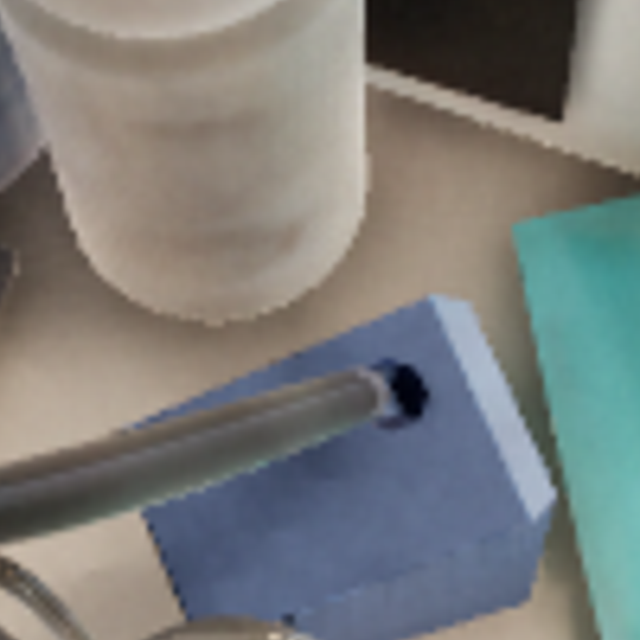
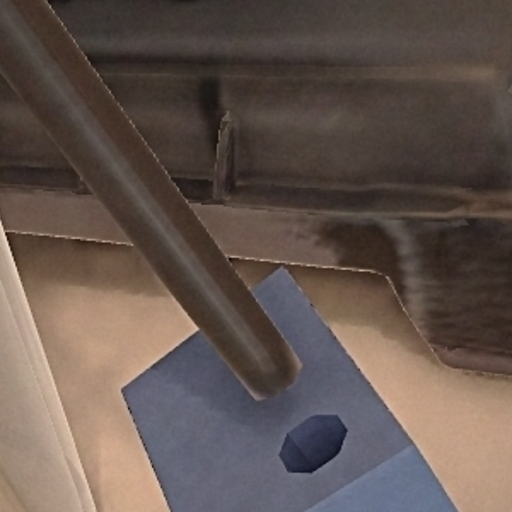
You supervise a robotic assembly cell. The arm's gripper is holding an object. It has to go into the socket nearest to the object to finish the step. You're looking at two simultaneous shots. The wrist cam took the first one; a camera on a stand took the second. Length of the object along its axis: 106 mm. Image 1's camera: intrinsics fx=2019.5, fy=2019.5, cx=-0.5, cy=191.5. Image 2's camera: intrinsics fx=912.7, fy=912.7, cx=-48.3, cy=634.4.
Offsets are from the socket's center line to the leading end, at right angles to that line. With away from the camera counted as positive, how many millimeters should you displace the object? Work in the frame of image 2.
-1.5 mm
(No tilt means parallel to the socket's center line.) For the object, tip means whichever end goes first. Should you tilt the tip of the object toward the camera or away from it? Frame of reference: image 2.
away
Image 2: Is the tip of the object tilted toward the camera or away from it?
toward
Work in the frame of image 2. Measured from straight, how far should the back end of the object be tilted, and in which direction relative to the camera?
11.7°, toward the camera
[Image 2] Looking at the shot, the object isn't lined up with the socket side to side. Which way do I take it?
Left
